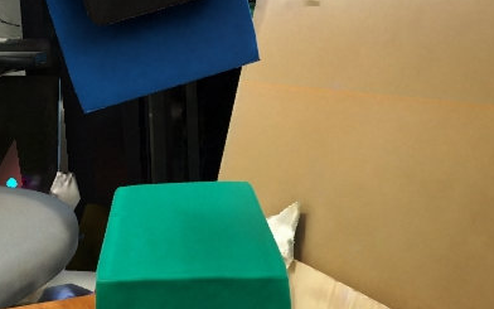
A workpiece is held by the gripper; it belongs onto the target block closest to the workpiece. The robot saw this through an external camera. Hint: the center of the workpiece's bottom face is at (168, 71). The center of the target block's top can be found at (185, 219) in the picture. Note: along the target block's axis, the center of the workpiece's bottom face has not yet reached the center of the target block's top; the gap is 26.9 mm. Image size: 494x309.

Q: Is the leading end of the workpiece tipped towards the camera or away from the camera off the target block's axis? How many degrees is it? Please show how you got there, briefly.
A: If it were straight, the workpiece would be seen about 85° from end-on
It's seen about 80° from end-on
Its back end leans 85 - 80 = 5° towards the camera, so its leading end points away from the camera
=> Away, 5°
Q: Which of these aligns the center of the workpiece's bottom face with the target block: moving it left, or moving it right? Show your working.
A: Leading end at (168, 71), target block at (185, 219)
Gap along the axis ≈ 26.9 mm
Pushed straight on, it lands at (173, 220)
Its miss has a component of 11.9 px left
Scale that way ≈ 5.61 px/mm
Offset = 11.9 / 5.61 = 2.1 mm
=> Right
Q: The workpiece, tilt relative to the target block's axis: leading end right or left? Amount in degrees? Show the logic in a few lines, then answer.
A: Leading end at (168, 71)
10 mm back along its center line: (151, 16)
If it were straight, that would be at (165, 12)
The difference has a component of 14.0 px left
At about 5.95 px/mm, that's 14.0 / 5.95 = 2.4 mm
Its back end leans asin(2.4 / 10) = 14° that way, so its leading end points right
=> Right, 14°
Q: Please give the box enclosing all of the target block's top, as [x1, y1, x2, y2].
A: [91, 179, 295, 277]
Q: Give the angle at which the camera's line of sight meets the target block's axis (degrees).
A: 74°
